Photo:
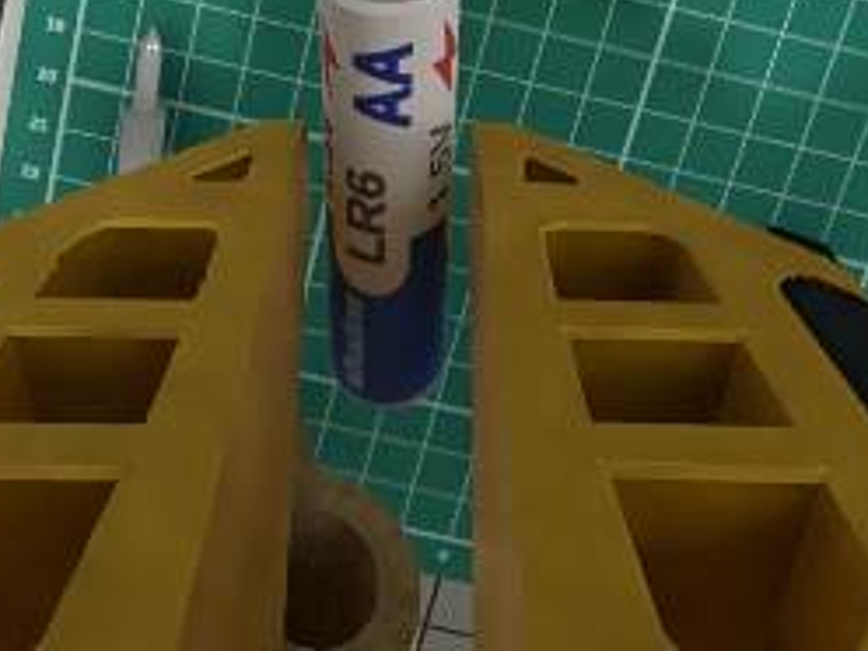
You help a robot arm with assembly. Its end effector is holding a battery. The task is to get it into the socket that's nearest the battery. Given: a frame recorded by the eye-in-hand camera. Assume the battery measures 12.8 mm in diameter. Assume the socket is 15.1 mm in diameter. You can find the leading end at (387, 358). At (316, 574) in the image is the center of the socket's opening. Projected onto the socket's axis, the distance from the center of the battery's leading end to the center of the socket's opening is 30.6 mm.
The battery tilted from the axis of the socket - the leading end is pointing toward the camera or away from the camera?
away
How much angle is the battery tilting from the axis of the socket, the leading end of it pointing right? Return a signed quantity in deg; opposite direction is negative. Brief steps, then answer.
Leading end at (387, 358)
30 mm back along its center line: (388, 140)
If it were straight, that would be at (450, 116)
The difference has a component of 53.0 px left
At about 10.0 px/mm, that's 53.0 / 10.0 = 5.3 mm
Its back end leans asin(5.3 / 30) = 10° that way, so its leading end points right
Final answer: +10
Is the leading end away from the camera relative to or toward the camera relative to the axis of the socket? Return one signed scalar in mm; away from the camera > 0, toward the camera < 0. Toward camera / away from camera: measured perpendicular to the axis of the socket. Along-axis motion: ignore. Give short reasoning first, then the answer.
Leading end at (387, 358), socket at (316, 574)
Gap along the axis ≈ 30.6 mm
Pushed straight in, it lands at (330, 575)
Its miss has a component of 4.5 px away from the camera
Scale that way ≈ 8.89 px/mm
Offset = 4.5 / 8.89 = 0.5 mm
Final answer: +0.5
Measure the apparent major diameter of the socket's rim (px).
141 px
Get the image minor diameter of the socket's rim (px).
125 px
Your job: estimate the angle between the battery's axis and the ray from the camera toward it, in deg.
37°
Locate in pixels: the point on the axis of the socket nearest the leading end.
(372, 356)
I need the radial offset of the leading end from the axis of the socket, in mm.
1.7 mm
